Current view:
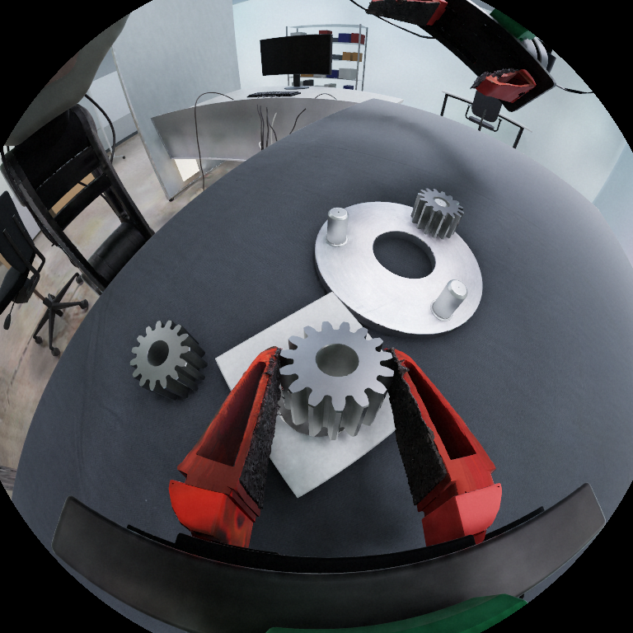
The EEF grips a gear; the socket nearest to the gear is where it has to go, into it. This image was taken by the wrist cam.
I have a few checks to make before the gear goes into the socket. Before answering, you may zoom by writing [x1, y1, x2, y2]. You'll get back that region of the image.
[250, 340, 430, 520]
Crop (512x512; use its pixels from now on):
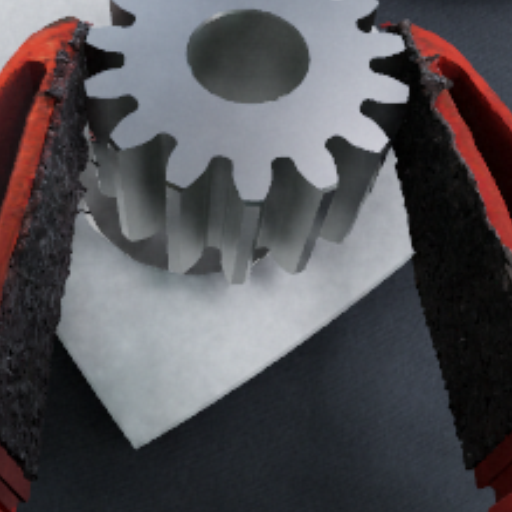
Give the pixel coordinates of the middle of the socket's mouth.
[197, 139]
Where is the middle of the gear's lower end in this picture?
[235, 158]
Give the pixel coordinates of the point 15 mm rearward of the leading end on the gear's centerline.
[242, 101]
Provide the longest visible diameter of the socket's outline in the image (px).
269
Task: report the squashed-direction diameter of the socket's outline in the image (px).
258
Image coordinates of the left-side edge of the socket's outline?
[62, 137]
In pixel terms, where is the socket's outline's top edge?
[197, 14]
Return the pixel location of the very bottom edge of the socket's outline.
[198, 275]
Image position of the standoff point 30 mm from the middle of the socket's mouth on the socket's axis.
[201, 86]
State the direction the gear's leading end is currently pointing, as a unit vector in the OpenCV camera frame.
[-0.01, 0.76, 0.65]
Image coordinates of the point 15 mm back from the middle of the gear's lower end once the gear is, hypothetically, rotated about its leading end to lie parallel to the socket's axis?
[243, 136]
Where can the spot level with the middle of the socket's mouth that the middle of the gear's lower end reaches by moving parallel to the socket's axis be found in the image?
[232, 166]
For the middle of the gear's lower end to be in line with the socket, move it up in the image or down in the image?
Up
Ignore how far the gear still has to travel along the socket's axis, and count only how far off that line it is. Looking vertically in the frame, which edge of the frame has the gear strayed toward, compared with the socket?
The bottom edge
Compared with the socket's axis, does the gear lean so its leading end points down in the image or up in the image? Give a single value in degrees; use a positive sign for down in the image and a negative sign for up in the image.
+20
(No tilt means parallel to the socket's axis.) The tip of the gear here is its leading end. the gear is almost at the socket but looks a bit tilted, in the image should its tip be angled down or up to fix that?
its tip should be angled up.
